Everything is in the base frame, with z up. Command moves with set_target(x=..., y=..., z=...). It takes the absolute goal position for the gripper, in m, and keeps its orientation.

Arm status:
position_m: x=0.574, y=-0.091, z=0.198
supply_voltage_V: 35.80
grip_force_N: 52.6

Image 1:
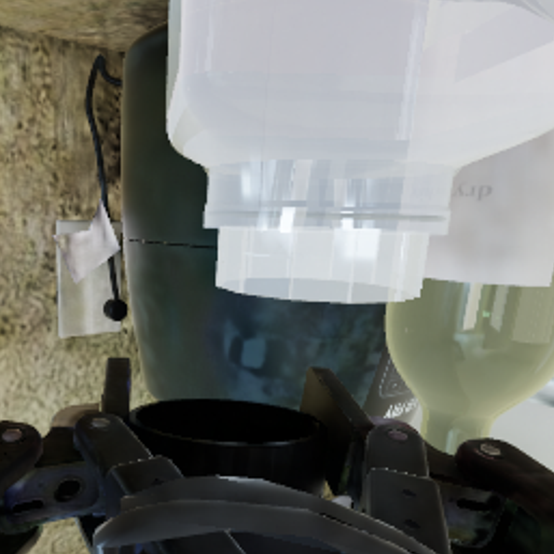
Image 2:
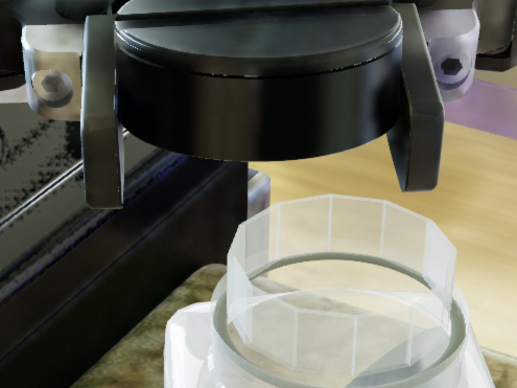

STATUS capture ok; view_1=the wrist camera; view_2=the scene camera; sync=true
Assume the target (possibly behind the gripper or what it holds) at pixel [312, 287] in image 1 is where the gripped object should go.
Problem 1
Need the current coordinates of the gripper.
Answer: x=0.574, y=-0.091, z=0.198
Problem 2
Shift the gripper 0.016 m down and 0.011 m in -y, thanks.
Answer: set_target(x=0.574, y=-0.102, z=0.182)
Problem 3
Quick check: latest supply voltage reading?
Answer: 35.80 V
